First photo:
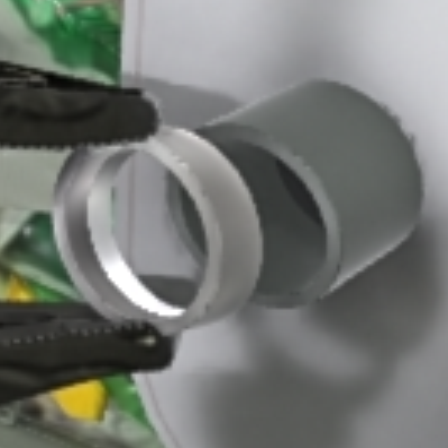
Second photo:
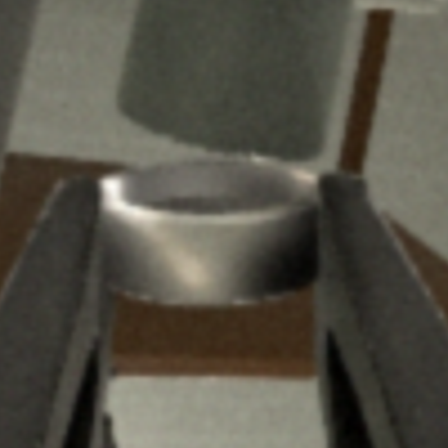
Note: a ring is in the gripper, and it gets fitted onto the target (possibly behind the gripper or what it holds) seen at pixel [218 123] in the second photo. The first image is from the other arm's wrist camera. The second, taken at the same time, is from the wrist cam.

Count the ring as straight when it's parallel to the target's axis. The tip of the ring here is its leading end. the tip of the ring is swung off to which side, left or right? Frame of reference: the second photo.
left

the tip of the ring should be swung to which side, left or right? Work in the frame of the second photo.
right

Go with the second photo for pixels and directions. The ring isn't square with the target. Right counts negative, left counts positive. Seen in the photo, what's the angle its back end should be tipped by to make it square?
13°

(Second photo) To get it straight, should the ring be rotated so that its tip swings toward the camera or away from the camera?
Toward the camera

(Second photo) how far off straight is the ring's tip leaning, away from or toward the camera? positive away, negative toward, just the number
+3°

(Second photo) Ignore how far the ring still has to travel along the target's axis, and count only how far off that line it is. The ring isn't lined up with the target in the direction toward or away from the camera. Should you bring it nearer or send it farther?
Farther

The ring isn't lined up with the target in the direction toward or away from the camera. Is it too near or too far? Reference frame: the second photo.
Too near
